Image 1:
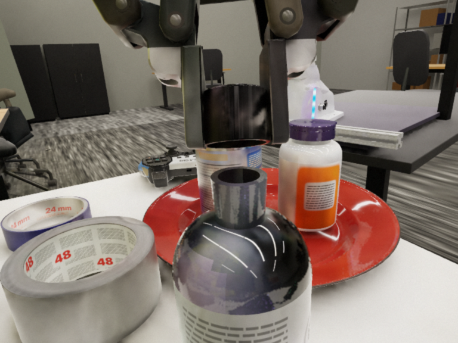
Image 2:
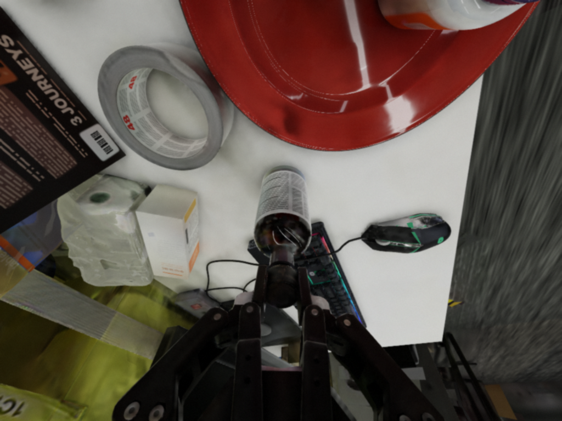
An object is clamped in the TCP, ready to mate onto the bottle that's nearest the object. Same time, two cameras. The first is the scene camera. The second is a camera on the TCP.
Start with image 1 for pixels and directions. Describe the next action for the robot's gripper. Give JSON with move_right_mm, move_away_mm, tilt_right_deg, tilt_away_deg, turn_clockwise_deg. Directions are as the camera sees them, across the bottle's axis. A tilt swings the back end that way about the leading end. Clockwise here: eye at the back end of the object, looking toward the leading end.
{"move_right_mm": 0.5, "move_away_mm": -3.5, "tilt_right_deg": 2, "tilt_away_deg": -21, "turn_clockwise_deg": 0}
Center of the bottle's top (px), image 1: (238, 175)
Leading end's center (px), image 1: (236, 144)
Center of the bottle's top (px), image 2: (281, 268)
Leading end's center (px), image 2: (281, 277)
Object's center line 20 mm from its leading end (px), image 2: (281, 295)
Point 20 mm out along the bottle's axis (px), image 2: (281, 289)
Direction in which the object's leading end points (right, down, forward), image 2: [0.01, -0.35, 0.94]
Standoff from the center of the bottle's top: 0.0116 m
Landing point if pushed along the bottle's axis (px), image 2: (281, 265)
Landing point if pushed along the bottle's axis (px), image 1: (237, 172)
